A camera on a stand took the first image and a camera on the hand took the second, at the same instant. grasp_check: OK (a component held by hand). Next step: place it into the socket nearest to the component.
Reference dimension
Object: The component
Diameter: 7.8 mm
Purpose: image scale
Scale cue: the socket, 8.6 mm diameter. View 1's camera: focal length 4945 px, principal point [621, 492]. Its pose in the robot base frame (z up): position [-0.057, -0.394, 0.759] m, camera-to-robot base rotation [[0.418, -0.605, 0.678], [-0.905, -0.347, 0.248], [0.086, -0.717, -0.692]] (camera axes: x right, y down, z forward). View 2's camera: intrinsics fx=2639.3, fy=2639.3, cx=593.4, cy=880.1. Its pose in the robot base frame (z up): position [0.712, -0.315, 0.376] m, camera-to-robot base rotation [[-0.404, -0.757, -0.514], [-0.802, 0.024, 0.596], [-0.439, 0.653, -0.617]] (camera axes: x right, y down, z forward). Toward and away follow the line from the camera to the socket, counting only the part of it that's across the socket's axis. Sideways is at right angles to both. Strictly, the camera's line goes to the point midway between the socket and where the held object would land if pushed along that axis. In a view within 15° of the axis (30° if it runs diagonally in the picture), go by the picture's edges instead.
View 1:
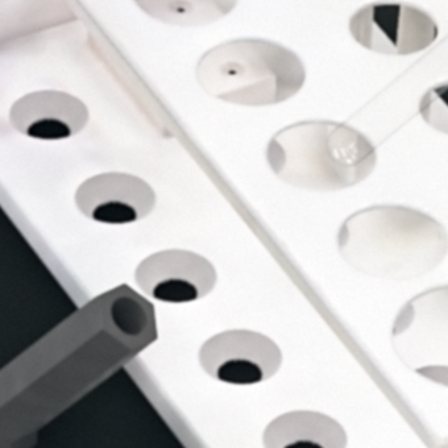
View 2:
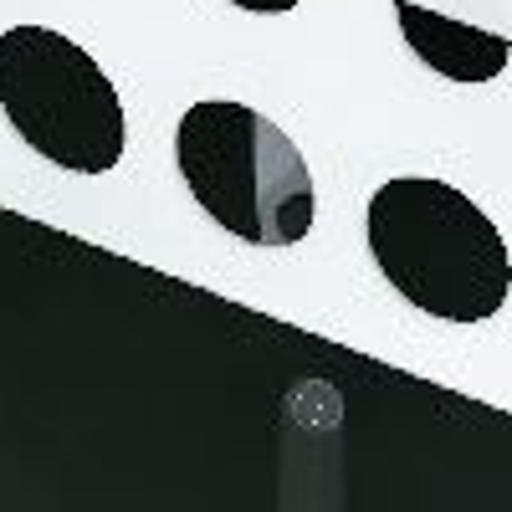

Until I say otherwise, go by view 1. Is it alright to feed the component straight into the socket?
Yes. It's lined up and straight, so push it straight in.
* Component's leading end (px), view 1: [337, 153]
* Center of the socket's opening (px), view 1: [128, 316]
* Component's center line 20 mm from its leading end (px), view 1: [394, 106]
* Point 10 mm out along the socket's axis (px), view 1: [155, 296]
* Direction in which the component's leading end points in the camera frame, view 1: [-0.57, 0.39, 0.72]
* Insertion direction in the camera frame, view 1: [-0.60, 0.38, 0.71]
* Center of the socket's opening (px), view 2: [304, 219]
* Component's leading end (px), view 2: [312, 400]
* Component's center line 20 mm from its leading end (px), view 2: [312, 464]
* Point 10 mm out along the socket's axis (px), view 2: [305, 240]
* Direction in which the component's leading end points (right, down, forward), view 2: [-0.09, -0.53, 0.84]
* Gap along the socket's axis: 76 mm
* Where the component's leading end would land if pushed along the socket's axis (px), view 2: [301, 218]
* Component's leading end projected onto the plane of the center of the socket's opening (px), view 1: [128, 313]
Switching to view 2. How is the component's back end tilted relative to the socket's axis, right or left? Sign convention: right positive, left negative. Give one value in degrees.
-1
